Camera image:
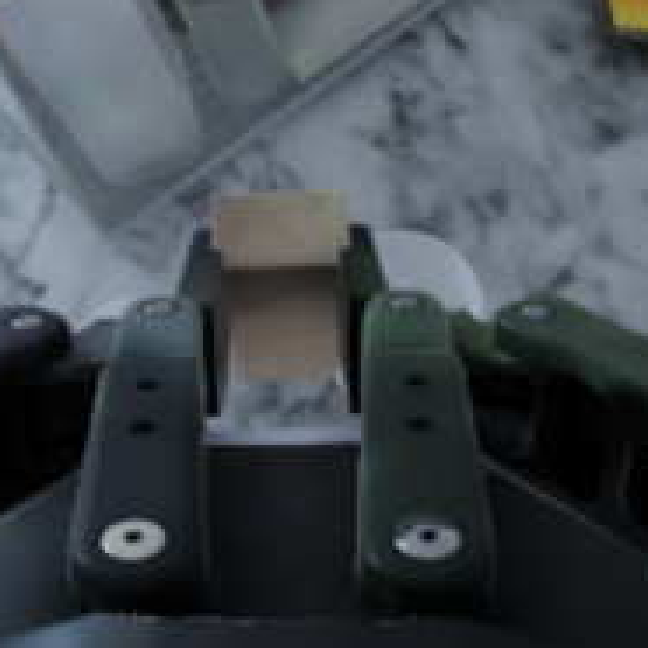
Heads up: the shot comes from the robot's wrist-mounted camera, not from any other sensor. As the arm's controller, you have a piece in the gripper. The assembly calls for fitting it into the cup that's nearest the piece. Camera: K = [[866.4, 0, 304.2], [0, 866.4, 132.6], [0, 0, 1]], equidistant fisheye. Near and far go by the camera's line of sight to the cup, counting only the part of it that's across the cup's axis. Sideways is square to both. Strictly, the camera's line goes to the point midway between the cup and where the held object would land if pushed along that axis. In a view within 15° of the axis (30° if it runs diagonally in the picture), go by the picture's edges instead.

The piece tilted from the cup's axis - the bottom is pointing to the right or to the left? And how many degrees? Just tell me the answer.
left, 10 deg
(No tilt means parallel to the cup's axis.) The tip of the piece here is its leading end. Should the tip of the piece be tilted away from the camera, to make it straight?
No
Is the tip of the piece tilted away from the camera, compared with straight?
Yes
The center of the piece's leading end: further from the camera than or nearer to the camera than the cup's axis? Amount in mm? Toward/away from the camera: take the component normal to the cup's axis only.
nearer, 1.6 mm
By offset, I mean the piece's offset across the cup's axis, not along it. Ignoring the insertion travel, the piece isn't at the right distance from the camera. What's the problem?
It's too close to the camera.
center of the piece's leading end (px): [288, 353]
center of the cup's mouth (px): [394, 307]
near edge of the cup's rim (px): [431, 378]
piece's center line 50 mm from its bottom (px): [283, 282]
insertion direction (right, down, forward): [0.21, 0.56, 0.80]
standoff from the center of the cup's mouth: 6.8 mm
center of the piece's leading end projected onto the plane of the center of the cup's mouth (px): [294, 361]
